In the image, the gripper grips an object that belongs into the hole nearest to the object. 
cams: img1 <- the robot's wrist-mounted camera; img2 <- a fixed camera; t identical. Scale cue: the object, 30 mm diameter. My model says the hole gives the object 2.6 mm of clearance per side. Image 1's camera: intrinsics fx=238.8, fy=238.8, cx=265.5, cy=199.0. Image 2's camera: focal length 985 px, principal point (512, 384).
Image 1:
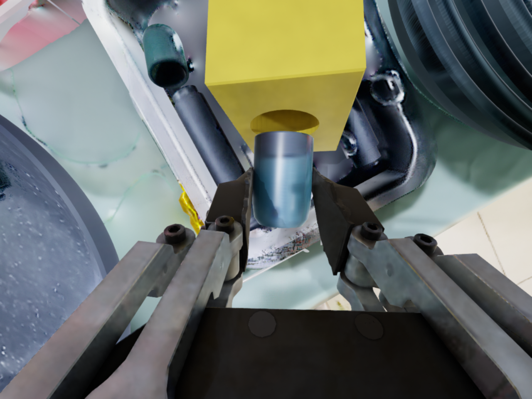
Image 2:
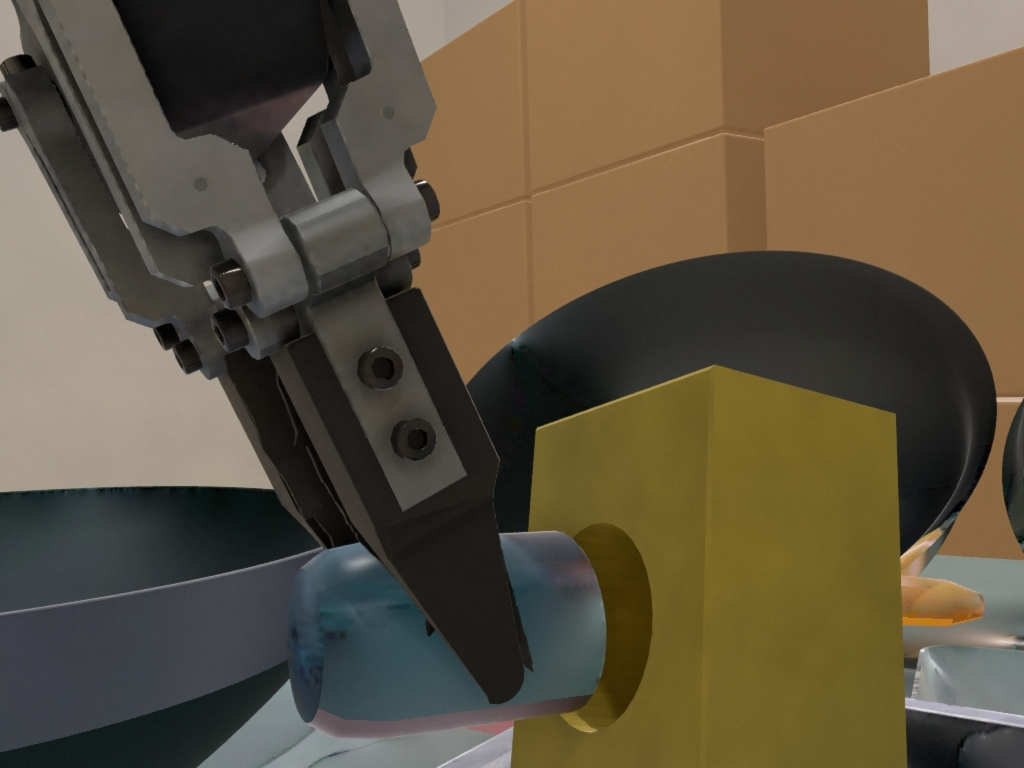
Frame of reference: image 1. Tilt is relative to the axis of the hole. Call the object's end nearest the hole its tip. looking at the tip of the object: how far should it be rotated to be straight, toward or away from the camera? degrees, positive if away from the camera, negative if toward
+11°

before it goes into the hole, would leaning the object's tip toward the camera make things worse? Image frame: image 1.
yes

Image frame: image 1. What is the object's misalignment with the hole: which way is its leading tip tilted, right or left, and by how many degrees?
Right, 2 degrees
